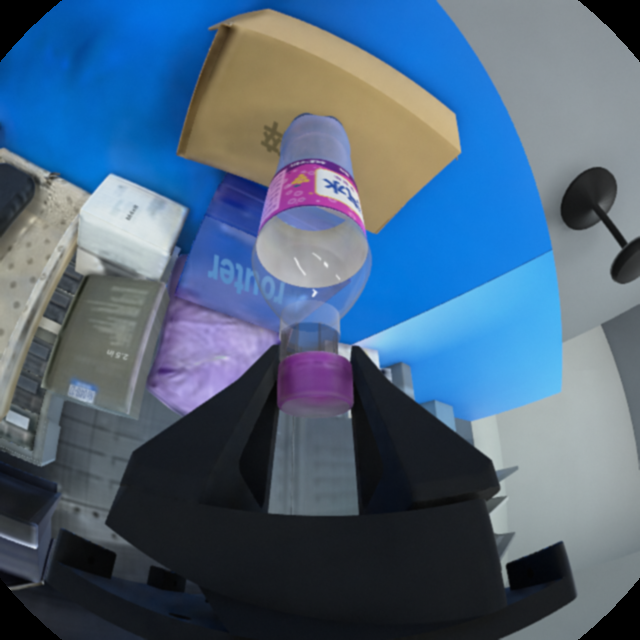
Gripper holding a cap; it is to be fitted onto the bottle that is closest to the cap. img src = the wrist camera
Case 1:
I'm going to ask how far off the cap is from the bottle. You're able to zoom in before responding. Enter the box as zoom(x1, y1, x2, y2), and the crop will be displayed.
zoom(260, 340, 380, 460)
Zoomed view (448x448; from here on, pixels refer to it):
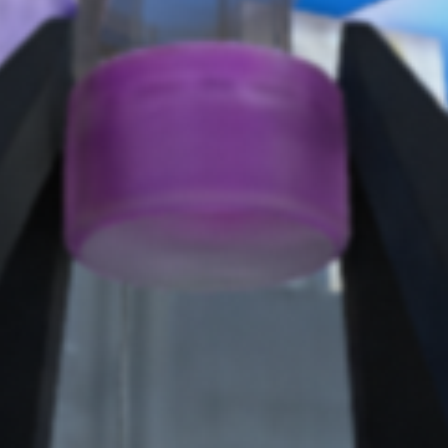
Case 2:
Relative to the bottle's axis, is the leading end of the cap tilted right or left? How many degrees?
1° left
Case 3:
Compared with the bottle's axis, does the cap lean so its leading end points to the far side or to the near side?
Far side
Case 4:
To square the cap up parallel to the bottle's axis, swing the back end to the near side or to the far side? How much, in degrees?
4° to the far side
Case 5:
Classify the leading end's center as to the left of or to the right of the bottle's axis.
Right
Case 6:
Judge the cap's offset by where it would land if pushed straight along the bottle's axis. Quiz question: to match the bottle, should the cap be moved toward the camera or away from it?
Toward it
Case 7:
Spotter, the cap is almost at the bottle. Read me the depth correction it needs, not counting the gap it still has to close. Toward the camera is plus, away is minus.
+1.6 mm
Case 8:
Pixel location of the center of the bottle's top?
(183, 90)
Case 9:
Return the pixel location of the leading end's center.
(205, 108)
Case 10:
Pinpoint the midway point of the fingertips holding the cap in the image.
(208, 61)
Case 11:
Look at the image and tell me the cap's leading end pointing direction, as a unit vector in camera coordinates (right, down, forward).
[-0.02, -0.81, 0.59]
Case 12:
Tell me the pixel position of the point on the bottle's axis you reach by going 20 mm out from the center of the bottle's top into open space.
(181, 270)
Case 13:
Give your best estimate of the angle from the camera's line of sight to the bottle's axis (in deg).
67
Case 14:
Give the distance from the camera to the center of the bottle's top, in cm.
11.5 cm
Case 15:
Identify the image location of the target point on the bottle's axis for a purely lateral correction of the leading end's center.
(183, 102)
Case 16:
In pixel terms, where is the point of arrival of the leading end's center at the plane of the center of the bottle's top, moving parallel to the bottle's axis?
(205, 96)
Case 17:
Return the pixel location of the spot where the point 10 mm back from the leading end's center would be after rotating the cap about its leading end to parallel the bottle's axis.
(205, 195)
